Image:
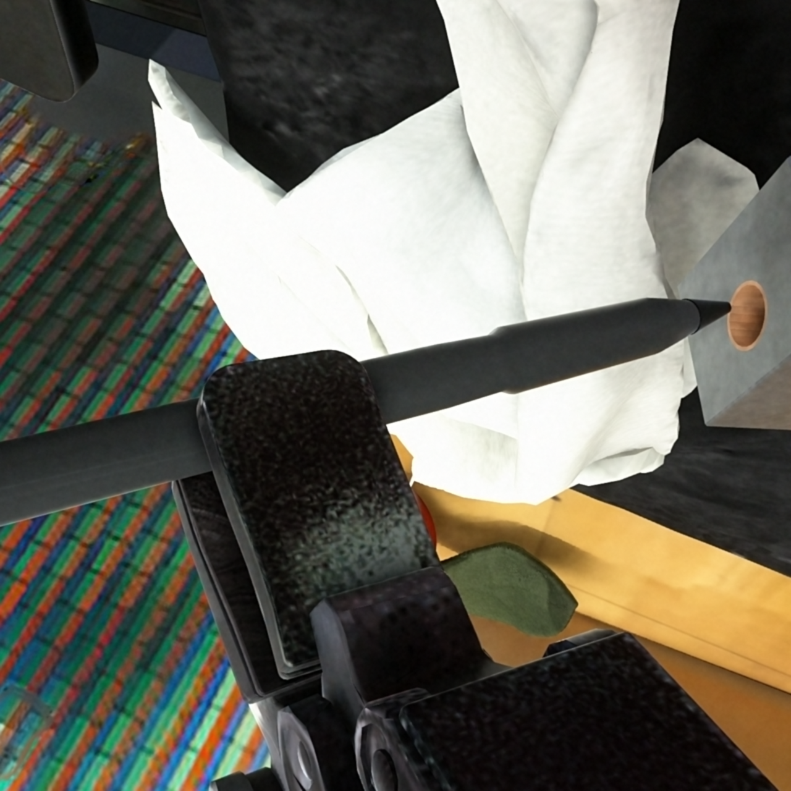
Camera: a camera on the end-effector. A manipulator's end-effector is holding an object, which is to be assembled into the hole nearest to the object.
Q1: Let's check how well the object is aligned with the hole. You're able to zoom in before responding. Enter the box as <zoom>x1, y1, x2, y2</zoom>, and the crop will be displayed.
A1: <zoom>391, 140, 791, 540</zoom>
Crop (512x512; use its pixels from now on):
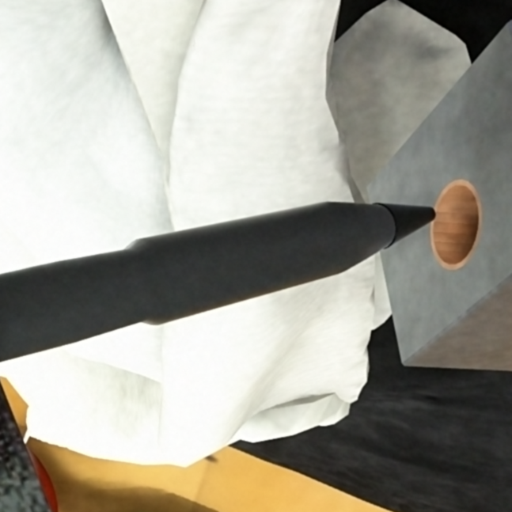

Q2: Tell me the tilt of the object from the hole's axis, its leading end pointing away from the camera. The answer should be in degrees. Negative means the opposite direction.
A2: 18

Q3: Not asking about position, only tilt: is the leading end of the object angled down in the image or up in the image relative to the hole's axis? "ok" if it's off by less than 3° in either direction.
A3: up

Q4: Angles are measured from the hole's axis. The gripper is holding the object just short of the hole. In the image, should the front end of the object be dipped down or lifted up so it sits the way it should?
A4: down

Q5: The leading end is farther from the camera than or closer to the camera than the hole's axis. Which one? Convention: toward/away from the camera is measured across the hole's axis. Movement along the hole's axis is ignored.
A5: closer
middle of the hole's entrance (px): [455, 224]
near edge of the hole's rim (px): [478, 226]
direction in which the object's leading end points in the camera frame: [0.87, -0.22, 0.43]
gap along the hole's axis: 8 mm
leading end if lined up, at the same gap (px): [404, 221]
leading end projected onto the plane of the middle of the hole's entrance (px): [482, 217]
